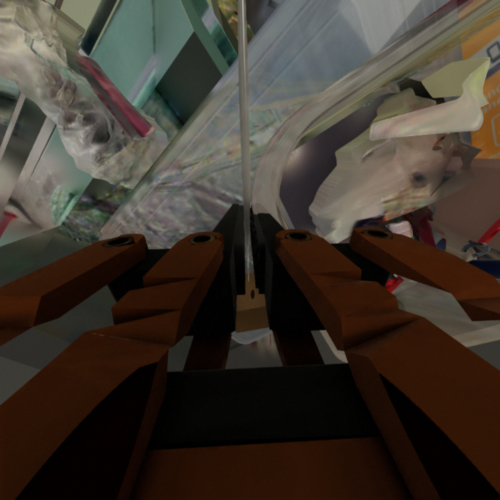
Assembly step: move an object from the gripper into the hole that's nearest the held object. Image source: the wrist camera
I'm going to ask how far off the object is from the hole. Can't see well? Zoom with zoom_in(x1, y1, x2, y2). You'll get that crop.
zoom_in(200, 240, 300, 340)
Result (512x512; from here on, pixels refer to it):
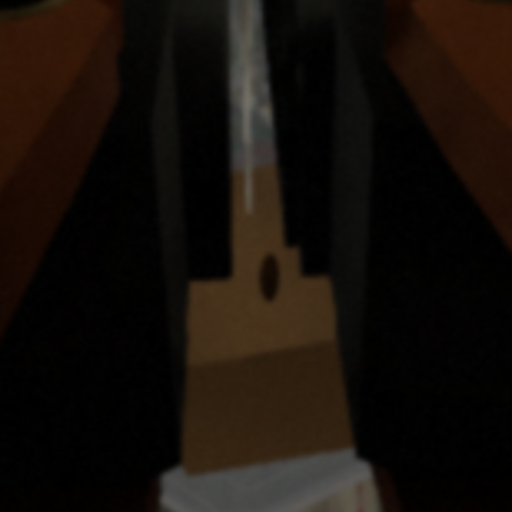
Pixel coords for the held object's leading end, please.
(249, 215)
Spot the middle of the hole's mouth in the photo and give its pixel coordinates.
(269, 277)
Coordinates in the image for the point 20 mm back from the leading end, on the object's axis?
(247, 122)
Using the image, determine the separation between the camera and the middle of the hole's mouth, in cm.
14.8 cm
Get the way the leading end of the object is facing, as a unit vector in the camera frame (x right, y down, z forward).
[0.01, 0.82, 0.57]
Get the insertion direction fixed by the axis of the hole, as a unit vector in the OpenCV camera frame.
[0.22, 0.71, 0.67]
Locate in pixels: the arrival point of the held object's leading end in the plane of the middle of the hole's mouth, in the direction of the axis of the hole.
(268, 265)
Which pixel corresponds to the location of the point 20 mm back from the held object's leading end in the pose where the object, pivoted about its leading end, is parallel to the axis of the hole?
(219, 137)
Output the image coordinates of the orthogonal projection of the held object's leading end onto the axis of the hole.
(250, 227)
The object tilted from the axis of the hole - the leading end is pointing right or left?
left
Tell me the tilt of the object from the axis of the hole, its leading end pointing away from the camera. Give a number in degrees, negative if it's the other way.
-4
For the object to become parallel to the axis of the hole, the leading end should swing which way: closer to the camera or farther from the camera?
farther
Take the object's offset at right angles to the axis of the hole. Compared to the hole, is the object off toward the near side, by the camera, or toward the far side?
Toward the far side, 2 mm.
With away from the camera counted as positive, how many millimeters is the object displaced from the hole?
2 mm
